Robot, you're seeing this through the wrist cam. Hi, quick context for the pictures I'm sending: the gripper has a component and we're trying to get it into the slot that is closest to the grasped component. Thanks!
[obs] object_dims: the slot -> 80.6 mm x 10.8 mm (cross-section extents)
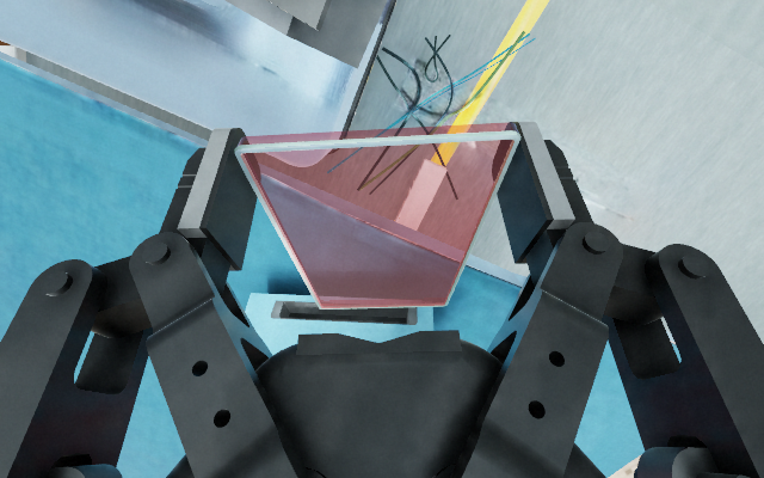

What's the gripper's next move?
Tilt the component's rear end 3° away from the camera, pivoting on its leading end. Roll it 4° clockwise, as seen from its rear end. Move the component 24.4 mm left and 4.4 mm away from the camera. Then slide it straight in.
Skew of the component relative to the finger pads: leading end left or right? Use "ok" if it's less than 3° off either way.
ok
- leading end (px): [383, 304]
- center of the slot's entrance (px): [344, 312]
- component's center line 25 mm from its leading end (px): [382, 285]
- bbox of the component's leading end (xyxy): [320, 297, 446, 310]
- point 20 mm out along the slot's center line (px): [340, 298]
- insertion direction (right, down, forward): [0.00, 0.59, 0.81]
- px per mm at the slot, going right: 1.6
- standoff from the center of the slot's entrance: 13.9 mm
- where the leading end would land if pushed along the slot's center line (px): [383, 313]
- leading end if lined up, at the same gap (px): [341, 302]
